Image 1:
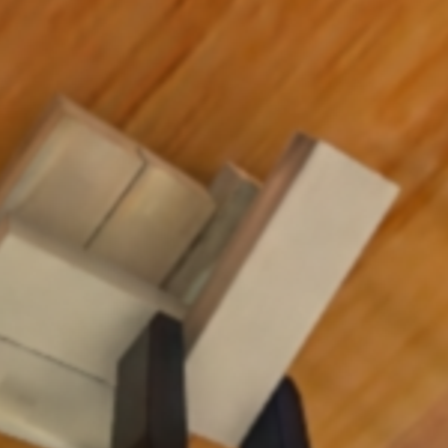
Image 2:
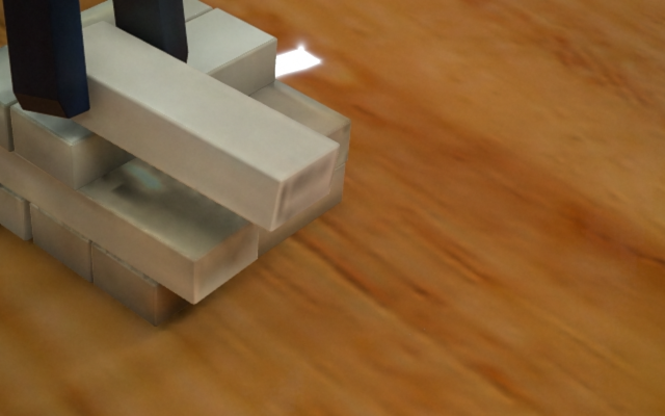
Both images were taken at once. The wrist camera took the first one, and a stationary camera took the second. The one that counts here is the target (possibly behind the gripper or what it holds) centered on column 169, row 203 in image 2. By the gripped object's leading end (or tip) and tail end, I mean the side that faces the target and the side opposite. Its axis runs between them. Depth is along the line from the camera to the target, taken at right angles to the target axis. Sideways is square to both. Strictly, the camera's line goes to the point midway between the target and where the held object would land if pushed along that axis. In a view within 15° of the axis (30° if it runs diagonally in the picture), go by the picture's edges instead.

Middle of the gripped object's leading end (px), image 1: (256, 278)
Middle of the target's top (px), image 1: (236, 254)
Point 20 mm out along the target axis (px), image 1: (263, 290)
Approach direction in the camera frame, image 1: [-0.26, -0.34, 0.90]
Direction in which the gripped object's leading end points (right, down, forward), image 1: [-0.18, -0.24, 0.95]
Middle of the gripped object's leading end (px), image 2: (177, 145)
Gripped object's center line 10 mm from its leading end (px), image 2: (182, 110)
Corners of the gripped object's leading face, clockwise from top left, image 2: (31, 97), (98, 69), (330, 195), (270, 234)
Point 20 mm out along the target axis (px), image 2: (169, 138)
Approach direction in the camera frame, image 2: [-0.07, 0.78, 0.62]
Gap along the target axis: 0.0173 m
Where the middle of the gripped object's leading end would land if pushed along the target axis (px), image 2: (178, 201)
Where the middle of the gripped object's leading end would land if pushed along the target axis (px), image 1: (233, 248)
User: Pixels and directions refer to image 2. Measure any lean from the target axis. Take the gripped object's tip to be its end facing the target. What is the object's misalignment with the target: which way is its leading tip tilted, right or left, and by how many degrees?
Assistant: Left, 7 degrees
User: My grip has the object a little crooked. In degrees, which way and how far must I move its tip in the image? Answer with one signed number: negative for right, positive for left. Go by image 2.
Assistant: -7°
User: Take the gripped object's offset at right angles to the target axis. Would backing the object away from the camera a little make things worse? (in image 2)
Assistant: Yes
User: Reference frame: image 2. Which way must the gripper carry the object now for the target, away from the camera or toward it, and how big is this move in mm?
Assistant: Toward the camera, 0.7 mm.
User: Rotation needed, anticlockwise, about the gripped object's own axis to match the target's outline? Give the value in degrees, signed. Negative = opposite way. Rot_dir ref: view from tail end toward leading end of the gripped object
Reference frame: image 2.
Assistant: -3
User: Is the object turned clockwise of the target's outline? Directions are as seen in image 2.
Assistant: No.
